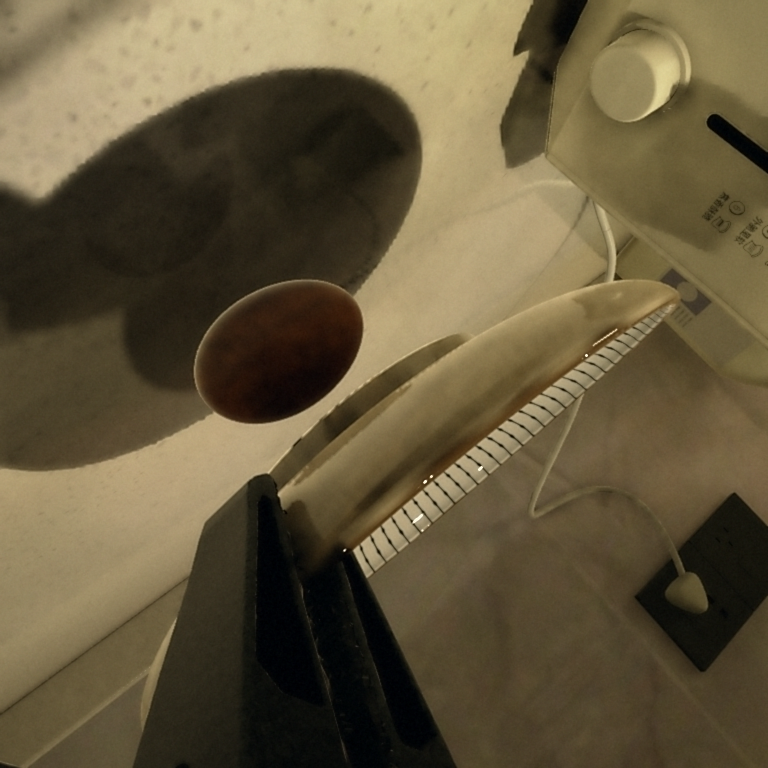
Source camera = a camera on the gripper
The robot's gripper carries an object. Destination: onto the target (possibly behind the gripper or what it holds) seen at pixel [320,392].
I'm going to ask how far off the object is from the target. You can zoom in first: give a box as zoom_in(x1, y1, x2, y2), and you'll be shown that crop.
zoom_in(190, 280, 510, 600)
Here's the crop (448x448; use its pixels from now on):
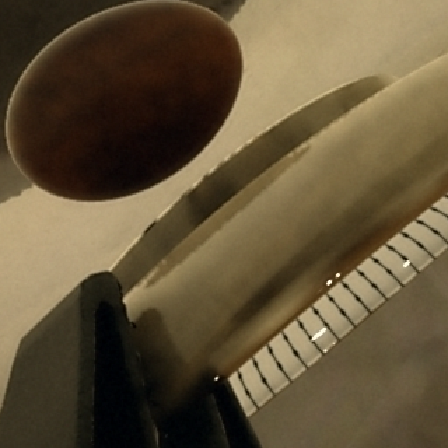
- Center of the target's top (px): (182, 157)
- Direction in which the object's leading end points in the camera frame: [-0.63, -0.74, 0.22]
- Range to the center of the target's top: 23.1 cm
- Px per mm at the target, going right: 4.3
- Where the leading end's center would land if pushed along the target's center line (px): (177, 133)
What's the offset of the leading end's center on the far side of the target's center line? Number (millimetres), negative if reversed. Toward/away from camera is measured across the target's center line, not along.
-16.8
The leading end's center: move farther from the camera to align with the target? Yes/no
Yes
